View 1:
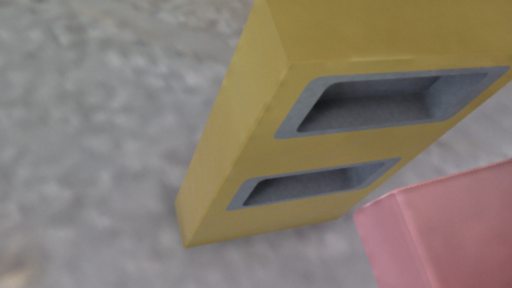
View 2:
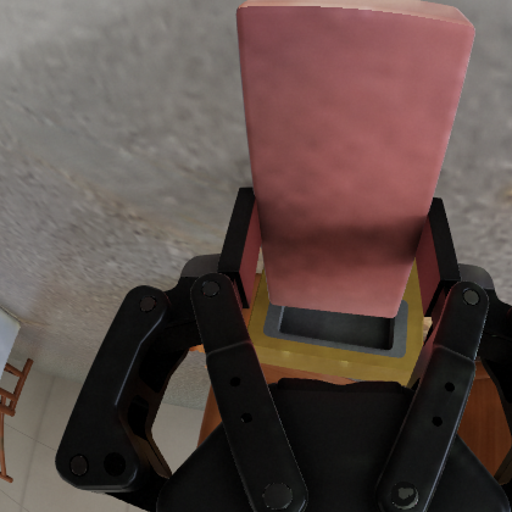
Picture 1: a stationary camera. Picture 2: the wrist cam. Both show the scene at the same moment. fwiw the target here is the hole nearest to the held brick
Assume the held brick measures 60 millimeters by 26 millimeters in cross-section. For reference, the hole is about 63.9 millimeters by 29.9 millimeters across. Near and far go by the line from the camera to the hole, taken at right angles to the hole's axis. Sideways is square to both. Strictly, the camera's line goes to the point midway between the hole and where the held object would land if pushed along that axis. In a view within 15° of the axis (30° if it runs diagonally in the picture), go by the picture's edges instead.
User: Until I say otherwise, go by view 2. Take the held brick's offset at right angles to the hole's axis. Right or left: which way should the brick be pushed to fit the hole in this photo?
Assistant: It should be pushed to the right.

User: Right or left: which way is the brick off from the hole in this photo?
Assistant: It's off to the left.

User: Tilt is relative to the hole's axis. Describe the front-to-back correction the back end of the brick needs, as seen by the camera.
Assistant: Leaning toward the camera

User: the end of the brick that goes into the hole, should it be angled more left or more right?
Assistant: left

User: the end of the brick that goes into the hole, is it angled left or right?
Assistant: right

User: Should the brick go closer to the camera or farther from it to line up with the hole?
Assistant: Farther

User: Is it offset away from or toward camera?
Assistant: Toward
